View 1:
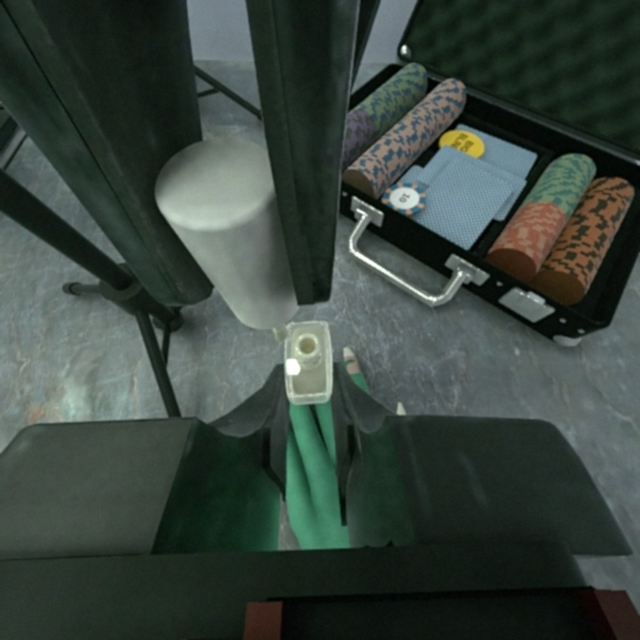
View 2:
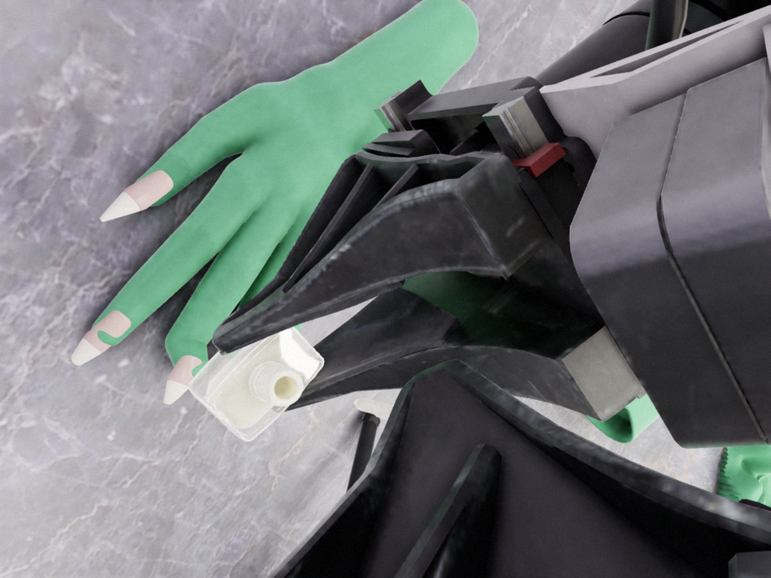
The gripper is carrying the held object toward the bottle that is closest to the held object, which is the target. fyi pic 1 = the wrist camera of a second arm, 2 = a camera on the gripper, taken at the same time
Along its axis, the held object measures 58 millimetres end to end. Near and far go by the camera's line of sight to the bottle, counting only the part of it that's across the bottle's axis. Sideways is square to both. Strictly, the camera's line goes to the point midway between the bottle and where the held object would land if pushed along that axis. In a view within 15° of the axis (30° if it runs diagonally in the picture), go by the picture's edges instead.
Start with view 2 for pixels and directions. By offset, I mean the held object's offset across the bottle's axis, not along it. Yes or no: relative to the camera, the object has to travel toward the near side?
Yes

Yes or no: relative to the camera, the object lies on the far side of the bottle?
Yes

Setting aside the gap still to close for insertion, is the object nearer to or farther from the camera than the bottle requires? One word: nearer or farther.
farther
